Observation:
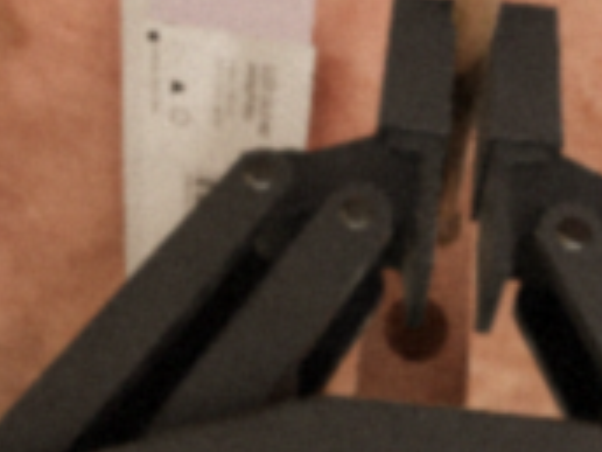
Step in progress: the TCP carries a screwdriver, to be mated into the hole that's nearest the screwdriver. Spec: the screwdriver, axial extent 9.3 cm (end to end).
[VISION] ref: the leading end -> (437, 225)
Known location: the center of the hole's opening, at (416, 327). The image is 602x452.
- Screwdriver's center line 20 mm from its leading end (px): (450, 151)
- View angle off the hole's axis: 24 degrees
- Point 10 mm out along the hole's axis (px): (421, 301)
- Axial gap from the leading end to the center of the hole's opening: 28.9 mm
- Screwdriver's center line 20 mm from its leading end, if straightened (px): (451, 151)
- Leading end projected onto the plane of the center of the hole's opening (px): (422, 309)

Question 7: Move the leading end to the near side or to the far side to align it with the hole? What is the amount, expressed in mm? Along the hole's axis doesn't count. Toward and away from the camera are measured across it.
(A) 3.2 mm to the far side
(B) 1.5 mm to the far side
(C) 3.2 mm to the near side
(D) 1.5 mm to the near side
C

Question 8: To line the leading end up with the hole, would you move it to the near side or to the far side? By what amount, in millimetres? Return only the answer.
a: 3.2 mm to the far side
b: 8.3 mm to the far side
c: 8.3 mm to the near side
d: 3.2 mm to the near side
d
